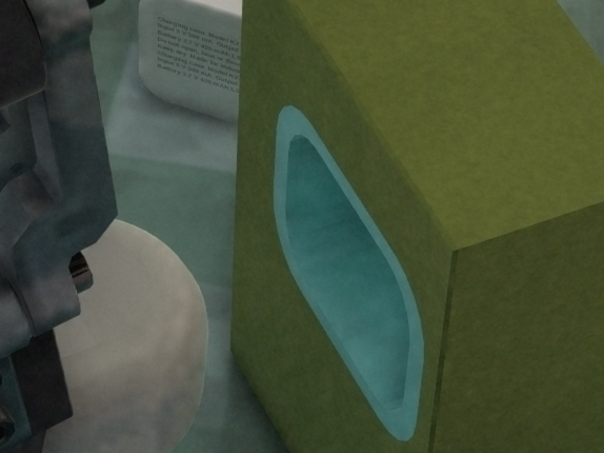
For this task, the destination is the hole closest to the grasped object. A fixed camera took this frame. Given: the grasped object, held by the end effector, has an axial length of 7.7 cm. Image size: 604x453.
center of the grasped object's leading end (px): (190, 308)
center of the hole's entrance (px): (345, 273)
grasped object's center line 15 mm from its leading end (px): (95, 342)
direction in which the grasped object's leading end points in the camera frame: [0.84, -0.32, 0.43]
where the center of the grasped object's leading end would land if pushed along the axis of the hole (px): (400, 240)
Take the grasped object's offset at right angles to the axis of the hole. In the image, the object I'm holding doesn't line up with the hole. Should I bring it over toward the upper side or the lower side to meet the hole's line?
lower
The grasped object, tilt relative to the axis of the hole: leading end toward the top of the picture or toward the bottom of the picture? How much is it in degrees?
up, 1°
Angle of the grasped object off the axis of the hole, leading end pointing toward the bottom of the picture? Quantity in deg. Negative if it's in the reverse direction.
-1
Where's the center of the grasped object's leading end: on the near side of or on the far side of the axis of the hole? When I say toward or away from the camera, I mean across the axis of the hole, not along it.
near side
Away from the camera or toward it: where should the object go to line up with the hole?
Away from it
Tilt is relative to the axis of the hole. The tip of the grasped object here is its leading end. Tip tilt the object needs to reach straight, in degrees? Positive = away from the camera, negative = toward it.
-5°
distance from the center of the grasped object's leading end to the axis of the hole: 28.6 mm
